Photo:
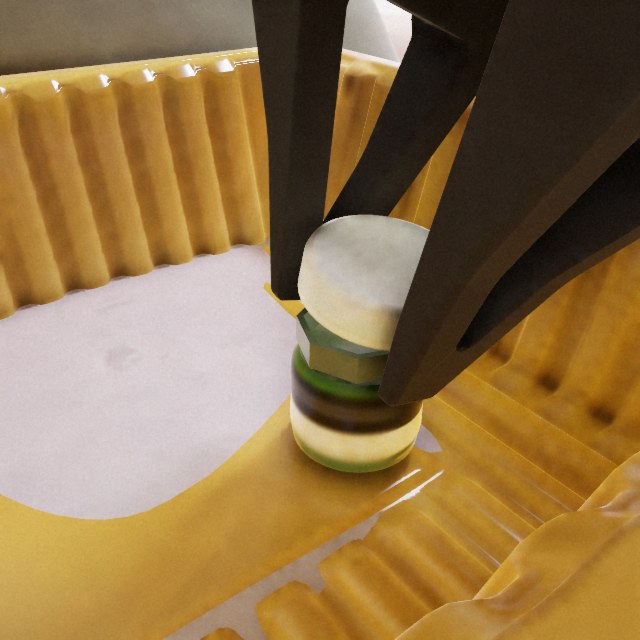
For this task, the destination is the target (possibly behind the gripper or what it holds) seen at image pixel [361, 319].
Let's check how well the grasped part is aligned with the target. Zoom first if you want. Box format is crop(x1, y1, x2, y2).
crop(160, 180, 500, 520)
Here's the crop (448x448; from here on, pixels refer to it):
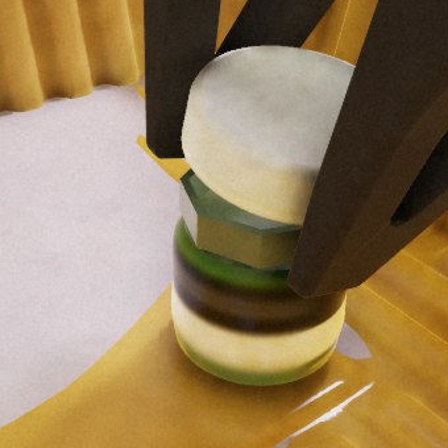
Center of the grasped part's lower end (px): (289,152)
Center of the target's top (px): (265,183)
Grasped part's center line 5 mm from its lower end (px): (297,125)
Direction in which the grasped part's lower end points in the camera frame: [-0.16, 0.76, 0.64]
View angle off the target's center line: 57.2°
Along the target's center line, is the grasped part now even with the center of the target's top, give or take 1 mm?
No
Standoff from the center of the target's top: 7.9 mm
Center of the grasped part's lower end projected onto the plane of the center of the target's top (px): (286,196)
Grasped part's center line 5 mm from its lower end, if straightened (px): (291,123)
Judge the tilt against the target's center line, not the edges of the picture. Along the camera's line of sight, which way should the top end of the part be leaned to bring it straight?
Away from the camera
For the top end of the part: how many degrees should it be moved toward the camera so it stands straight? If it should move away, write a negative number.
-6.2°
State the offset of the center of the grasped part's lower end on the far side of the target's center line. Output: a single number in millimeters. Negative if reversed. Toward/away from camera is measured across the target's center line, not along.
-3.2
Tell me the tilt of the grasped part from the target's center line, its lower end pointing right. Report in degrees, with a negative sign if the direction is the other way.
-9.6
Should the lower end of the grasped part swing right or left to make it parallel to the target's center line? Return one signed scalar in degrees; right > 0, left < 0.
9.6
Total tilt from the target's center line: 11.4°
